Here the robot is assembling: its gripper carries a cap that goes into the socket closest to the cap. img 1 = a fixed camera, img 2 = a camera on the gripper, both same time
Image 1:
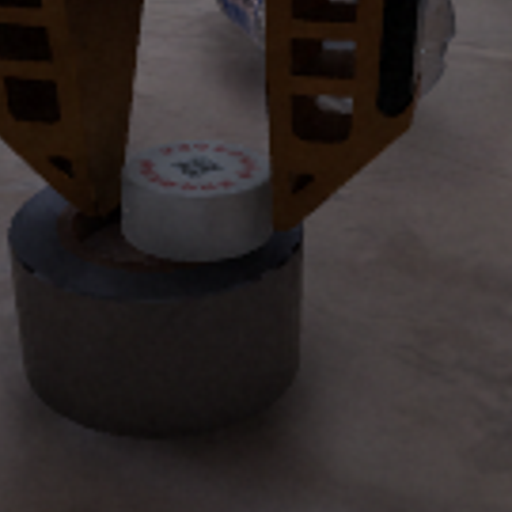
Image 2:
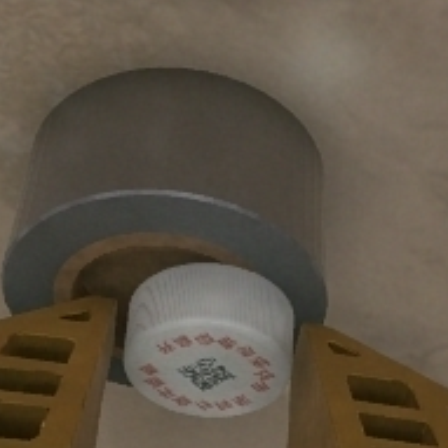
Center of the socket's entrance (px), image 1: (155, 221)
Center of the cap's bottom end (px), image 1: (198, 226)
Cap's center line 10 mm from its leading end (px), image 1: (197, 180)
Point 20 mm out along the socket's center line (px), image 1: (152, 129)
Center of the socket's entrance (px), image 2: (162, 305)
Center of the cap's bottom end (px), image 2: (211, 316)
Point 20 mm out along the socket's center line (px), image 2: (152, 398)
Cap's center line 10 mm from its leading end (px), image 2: (207, 360)
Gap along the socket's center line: 1 mm
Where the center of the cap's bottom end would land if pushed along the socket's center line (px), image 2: (211, 314)
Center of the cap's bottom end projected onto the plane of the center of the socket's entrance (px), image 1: (198, 228)
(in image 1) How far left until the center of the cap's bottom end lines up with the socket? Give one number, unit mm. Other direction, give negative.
+9
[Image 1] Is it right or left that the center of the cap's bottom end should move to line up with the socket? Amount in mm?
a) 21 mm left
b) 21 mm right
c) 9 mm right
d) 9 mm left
d
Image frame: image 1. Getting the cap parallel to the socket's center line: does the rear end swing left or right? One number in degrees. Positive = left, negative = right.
0
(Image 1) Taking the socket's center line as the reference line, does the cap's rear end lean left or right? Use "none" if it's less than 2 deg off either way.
none
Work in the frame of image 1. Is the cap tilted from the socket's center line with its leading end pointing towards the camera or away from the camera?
Towards
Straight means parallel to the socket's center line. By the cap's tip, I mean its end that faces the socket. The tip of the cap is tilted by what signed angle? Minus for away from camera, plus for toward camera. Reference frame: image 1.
+2°
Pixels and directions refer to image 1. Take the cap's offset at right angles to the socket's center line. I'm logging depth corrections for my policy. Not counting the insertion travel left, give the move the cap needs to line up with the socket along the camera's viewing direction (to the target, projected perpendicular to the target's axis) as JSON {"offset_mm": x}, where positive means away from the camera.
{"offset_mm": 3}
